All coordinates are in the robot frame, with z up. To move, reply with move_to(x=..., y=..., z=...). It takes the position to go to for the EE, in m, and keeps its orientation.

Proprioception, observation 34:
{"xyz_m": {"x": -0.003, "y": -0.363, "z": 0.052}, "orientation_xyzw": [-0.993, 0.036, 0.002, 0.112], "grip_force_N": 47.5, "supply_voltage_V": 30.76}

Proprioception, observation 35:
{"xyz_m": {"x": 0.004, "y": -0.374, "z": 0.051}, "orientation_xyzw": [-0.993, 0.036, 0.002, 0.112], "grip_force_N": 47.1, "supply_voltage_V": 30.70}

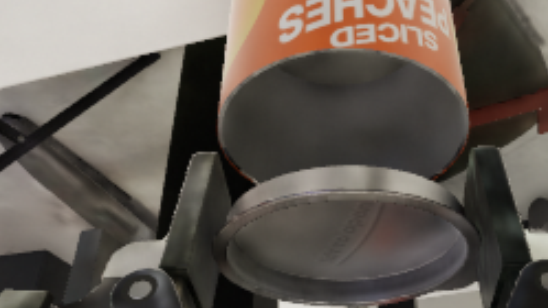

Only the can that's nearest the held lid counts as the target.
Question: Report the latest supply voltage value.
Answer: 30.70 V
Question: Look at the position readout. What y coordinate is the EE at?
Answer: -0.374
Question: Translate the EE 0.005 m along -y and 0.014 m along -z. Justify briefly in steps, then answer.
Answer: Now at {"x": 0.004, "y": -0.374, "z": 0.051}
Move by {"x": 0.000, "y": -0.005, "z": -0.014}
x: 0.004 + 0.000 = 0.004
y: -0.374 - 0.005 = -0.379
z: 0.051 - 0.014 = 0.037
=> move_to(x=0.004, y=-0.379, z=0.037)
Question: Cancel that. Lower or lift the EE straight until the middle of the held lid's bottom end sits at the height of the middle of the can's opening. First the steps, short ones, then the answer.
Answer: Now at {"x": 0.004, "y": -0.374, "z": 0.051}
Move by {"x": 0.000, "y": 0.000, "z": -0.021}
x: 0.004 + 0.000 = 0.004
y: -0.374 + 0.000 = -0.374
z: 0.051 - 0.021 = 0.030
=> move_to(x=0.004, y=-0.374, z=0.030)
